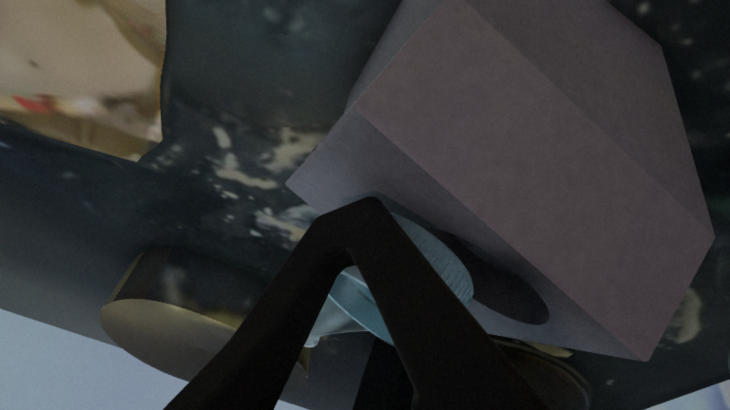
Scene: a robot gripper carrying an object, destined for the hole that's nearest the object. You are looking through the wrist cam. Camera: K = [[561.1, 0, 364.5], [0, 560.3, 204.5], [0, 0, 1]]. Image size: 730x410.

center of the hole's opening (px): (477, 276)
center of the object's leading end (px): (414, 253)
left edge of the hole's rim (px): (412, 231)
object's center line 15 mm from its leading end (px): (374, 309)
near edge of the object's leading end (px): (427, 228)
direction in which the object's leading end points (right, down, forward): [0.58, -0.73, 0.37]
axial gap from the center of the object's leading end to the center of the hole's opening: 4.1 mm
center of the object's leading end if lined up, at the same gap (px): (466, 292)
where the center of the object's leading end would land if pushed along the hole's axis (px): (425, 239)
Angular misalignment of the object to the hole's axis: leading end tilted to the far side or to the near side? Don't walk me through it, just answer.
far side
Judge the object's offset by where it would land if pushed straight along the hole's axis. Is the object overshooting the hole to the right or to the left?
left
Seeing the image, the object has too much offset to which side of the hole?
The left
